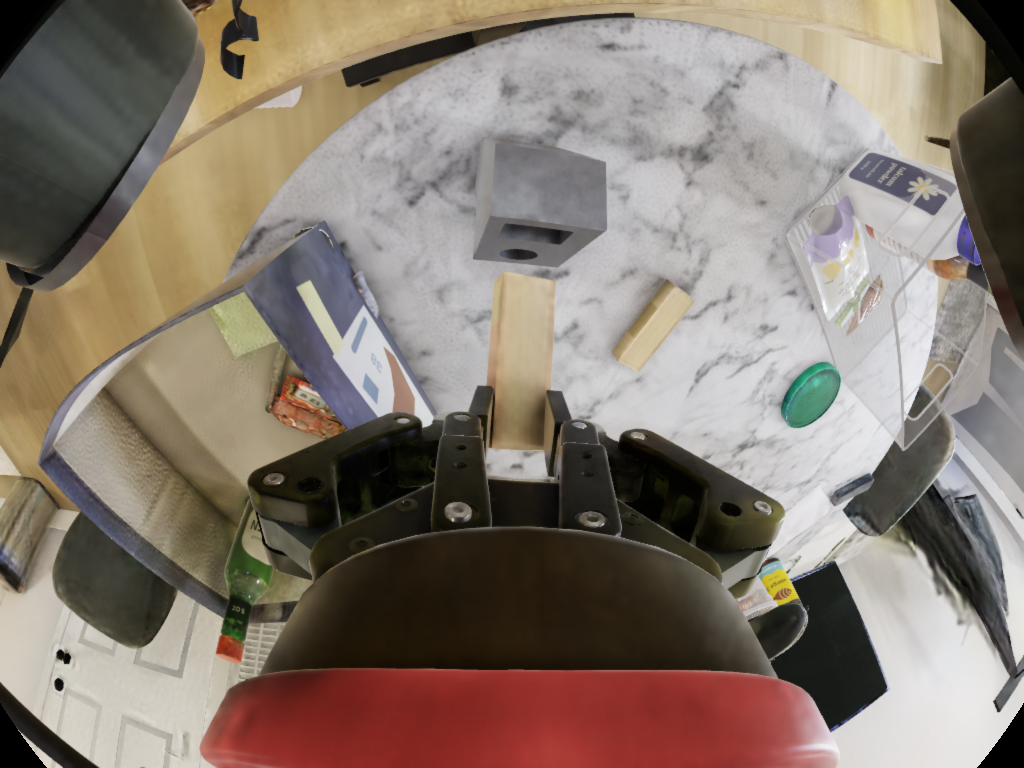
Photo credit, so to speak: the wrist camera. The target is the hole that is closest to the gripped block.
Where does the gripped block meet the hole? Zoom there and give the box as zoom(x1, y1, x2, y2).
zoom(380, 150, 720, 490)
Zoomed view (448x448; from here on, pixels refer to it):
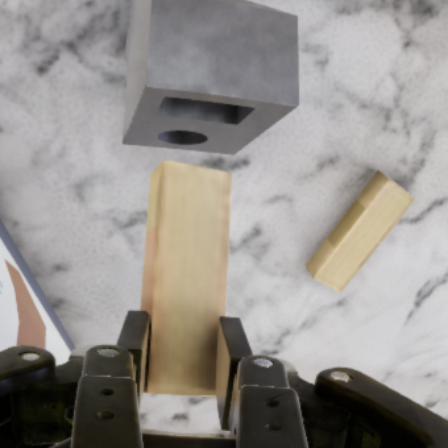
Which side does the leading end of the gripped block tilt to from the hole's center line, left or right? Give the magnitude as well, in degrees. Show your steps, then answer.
Leading end at (191, 172)
50 mm back along its center line: (181, 319)
If it were straight, that would be at (184, 319)
The difference has a component of 2.3 px left
At about 3.04 px/mm, that's 2.3 / 3.04 = 0.8 mm
Its back end leans asin(0.8 / 50) = 1° that way, so its leading end points right
So: 1° right
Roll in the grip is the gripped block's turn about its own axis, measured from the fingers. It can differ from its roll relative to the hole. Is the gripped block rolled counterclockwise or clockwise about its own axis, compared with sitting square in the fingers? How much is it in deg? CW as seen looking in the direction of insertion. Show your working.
Across its leading end, its midline runs from (156, 165) to (224, 178)
Square in the fingers, that would run from (155, 169) to (227, 175)
So it's rolled about 18° clockwise
So: 18° clockwise
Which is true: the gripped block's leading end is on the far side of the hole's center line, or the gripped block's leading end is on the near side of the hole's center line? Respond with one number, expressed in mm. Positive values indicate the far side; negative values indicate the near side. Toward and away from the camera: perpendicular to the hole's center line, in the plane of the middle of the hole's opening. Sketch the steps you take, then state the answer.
Leading end at (191, 172), hole at (203, 111)
Gap along the axis ≈ 19.6 mm
Pushed straight in, it lands at (193, 117)
Its miss has a component of 7.0 px to the far side
Scale that way ≈ 0.93 px/mm
Offset = 7.0 / 0.93 = 7.5 mm
So: 7.5
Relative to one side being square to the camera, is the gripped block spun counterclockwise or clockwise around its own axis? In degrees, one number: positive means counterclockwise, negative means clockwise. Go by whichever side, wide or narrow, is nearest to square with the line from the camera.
-20
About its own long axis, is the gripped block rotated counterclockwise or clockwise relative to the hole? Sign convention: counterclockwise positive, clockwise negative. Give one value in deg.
-8
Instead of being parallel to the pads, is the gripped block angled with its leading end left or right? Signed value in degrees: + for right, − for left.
0
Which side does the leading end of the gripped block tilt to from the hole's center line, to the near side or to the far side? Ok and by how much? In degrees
7° to the far side
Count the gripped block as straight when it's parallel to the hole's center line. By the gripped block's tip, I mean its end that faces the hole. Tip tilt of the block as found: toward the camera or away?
As found, the tip is tilted 7° away from the camera.
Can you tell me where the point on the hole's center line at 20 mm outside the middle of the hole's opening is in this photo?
(201, 168)
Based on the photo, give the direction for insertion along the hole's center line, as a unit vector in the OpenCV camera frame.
[0.05, -1.00, -0.03]
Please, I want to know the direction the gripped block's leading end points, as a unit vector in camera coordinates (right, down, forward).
[0.07, -0.99, 0.10]
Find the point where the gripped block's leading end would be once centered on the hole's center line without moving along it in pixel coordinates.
(201, 167)
